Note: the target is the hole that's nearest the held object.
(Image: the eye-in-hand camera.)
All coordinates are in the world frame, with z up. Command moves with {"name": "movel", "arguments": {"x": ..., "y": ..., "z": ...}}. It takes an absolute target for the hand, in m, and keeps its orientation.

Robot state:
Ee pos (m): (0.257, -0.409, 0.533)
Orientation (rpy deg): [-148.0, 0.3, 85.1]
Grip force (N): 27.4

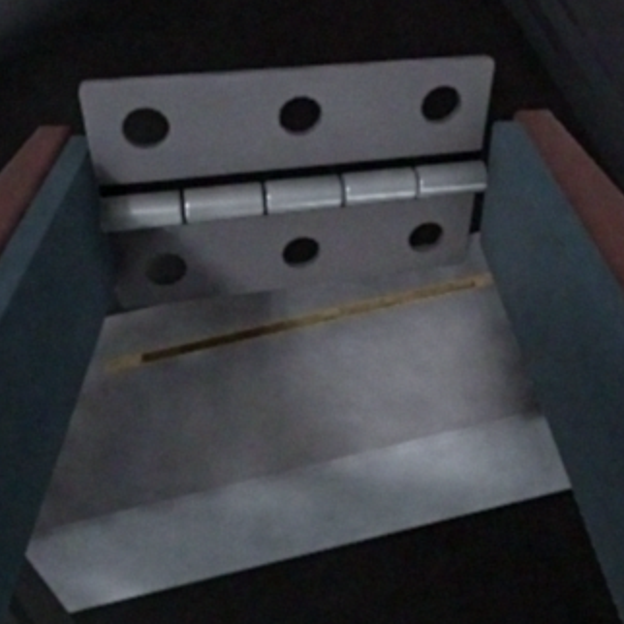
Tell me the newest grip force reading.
27.4 N
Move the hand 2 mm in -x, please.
{"name": "movel", "arguments": {"x": 0.255, "y": -0.409, "z": 0.533}}
